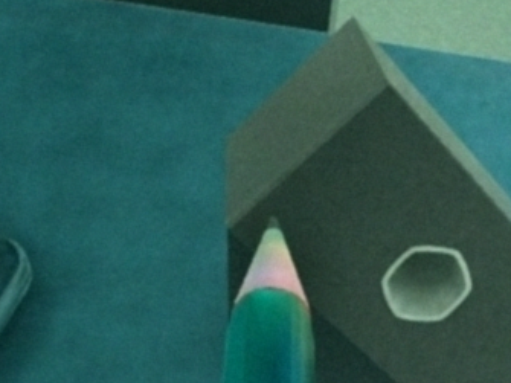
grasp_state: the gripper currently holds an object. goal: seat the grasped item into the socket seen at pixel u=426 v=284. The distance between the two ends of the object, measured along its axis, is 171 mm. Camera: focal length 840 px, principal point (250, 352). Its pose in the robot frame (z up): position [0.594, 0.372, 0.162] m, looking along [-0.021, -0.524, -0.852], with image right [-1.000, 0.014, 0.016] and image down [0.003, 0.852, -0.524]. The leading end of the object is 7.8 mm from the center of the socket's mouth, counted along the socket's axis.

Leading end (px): (273, 218)
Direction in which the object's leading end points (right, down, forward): [0.04, -0.68, 0.74]
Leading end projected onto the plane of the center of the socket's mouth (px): (270, 188)
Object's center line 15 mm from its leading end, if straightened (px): (281, 293)
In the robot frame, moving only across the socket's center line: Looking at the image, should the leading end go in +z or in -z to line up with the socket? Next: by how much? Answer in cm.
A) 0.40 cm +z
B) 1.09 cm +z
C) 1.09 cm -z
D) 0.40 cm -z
C
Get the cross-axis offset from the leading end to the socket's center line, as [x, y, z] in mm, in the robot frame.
[-18.5, 5.0, -10.9]
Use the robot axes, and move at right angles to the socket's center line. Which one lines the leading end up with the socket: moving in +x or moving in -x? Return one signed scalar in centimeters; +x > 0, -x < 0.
-1.85
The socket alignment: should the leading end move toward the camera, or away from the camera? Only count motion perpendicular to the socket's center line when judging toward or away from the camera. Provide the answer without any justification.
Away
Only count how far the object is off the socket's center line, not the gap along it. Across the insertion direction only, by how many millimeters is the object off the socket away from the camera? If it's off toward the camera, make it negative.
-17.1 mm
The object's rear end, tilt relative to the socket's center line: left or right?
Left
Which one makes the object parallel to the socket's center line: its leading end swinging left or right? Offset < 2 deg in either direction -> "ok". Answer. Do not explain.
Left
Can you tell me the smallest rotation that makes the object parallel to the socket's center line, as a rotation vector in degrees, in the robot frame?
[9, -1, 3]
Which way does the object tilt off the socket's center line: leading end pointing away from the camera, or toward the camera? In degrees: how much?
Toward, 7.3 deg
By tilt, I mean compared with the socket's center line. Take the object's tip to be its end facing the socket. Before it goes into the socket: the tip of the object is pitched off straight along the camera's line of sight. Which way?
Toward the lens
